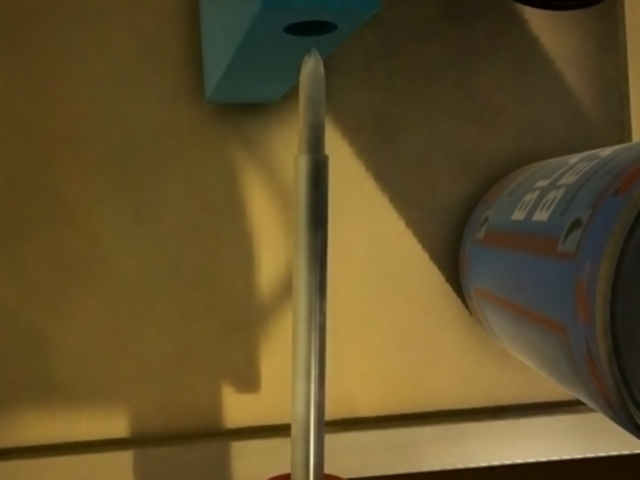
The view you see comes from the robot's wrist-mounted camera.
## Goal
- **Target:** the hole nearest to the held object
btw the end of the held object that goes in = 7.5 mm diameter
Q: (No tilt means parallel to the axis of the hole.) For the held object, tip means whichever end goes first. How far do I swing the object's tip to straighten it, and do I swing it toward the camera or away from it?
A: 4°, away from the camera

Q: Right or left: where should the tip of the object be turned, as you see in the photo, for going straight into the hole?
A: left

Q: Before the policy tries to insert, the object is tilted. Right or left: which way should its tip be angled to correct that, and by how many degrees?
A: Left, 4 degrees

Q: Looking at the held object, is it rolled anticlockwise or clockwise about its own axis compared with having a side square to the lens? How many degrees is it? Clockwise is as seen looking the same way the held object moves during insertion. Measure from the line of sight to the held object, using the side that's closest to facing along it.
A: 16° clockwise

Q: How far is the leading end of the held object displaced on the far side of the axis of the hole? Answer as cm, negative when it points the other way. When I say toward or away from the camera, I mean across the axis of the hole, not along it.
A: -0.45

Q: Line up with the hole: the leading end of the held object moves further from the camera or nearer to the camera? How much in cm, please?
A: 0.45 cm further
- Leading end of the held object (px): (312, 47)
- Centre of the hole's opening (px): (310, 28)
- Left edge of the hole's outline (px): (282, 30)
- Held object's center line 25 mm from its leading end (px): (311, 168)
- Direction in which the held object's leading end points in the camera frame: [0.01, -0.99, -0.11]
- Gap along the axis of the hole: 0.52 cm
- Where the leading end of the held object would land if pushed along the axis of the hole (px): (311, 22)
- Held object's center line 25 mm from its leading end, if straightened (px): (319, 168)
